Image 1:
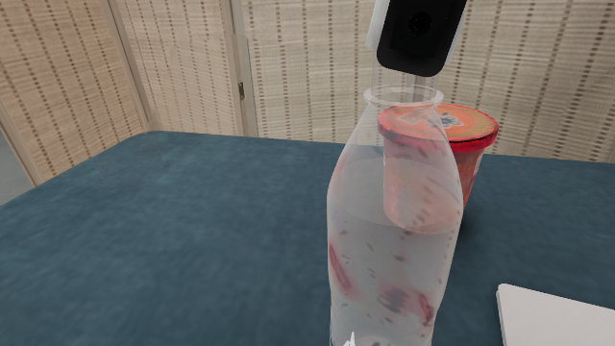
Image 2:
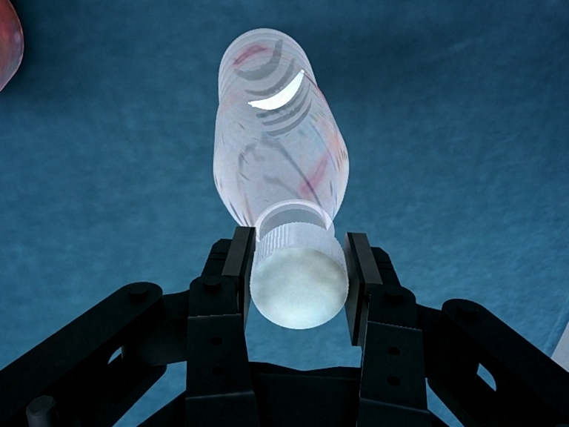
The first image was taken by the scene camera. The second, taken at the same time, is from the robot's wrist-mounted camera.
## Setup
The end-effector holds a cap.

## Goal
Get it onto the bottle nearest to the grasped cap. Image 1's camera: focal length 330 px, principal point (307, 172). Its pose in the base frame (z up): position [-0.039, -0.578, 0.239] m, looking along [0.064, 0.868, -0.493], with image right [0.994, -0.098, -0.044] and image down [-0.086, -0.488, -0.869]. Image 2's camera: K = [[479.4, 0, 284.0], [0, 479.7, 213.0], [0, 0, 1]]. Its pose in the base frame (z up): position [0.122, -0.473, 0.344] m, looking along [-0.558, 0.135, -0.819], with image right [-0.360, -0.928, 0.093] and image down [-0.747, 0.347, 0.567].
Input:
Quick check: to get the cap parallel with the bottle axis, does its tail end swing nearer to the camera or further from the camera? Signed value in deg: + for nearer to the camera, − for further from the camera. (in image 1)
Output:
+7
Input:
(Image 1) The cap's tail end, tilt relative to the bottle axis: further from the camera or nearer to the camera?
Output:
further
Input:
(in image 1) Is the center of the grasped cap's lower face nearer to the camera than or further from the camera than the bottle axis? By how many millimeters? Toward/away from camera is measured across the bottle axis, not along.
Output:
nearer, 0.3 mm
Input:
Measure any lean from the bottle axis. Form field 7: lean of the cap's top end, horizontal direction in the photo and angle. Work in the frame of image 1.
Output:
Right, 11°
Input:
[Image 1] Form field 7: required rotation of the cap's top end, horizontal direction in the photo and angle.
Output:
Left, 11°
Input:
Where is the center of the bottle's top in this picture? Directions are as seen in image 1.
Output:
(402, 92)
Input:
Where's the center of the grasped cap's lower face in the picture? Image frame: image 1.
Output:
(406, 54)
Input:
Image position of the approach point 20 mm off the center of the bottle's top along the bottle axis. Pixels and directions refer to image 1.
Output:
(407, 41)
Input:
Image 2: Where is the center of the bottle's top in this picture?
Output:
(293, 237)
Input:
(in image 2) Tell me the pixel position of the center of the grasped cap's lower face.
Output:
(298, 263)
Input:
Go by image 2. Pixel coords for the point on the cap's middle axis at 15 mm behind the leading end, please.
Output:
(299, 285)
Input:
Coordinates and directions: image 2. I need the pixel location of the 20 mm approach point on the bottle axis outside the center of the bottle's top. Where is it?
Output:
(299, 271)
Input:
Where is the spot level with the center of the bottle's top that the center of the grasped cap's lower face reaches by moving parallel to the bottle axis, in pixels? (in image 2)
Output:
(294, 237)
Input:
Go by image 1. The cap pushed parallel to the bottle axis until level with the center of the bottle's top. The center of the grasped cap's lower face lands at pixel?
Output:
(402, 93)
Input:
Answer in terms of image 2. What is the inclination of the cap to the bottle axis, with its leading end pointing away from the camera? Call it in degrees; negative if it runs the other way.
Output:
+12
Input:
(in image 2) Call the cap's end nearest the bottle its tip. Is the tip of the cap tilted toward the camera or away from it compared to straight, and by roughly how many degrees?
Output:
Away from the camera, 12°
